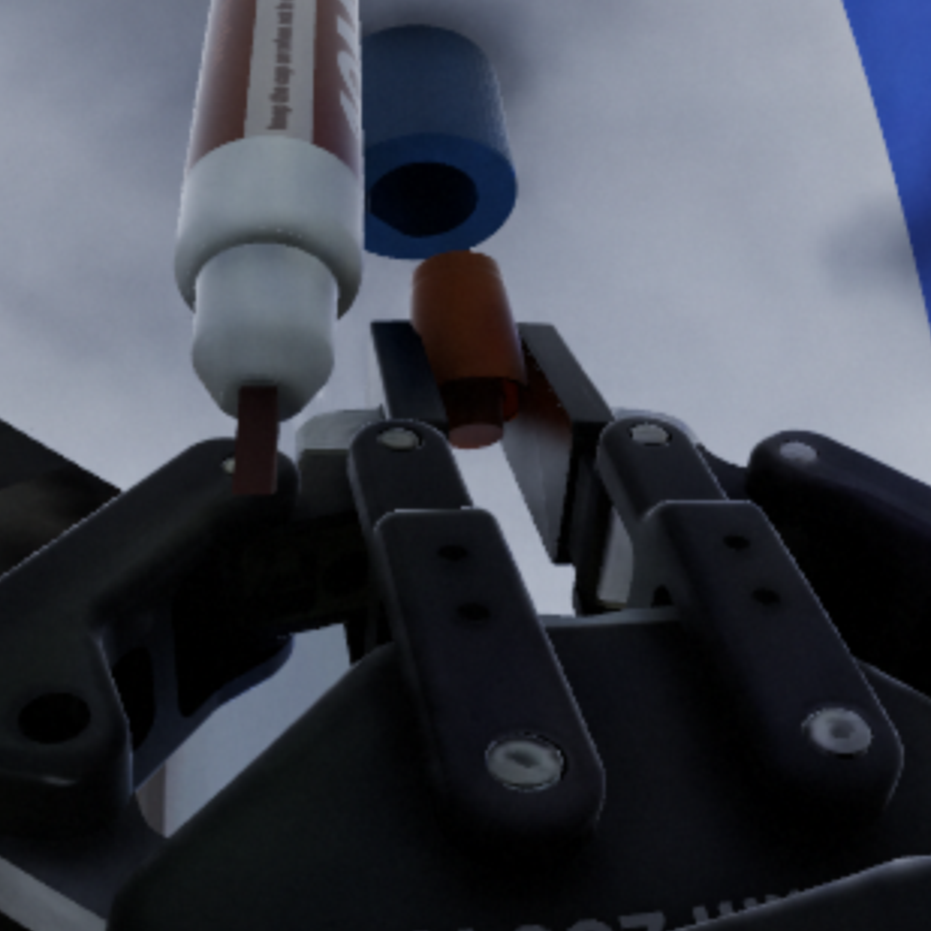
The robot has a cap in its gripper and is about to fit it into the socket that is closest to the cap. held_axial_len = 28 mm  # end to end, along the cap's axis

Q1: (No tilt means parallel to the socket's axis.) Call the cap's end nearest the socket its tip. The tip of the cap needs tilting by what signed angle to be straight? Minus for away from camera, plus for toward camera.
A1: -4.9°

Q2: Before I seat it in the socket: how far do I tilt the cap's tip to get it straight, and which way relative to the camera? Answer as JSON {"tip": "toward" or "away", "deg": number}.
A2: {"tip": "away", "deg": 4.9}

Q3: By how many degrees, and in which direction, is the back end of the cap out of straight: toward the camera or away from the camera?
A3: 4.9°, away from the camera

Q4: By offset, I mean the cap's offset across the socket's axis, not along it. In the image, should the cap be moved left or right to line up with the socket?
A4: Left

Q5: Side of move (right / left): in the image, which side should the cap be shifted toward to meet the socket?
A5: Left

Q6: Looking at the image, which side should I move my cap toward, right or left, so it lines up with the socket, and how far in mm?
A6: Left, 4.1 mm
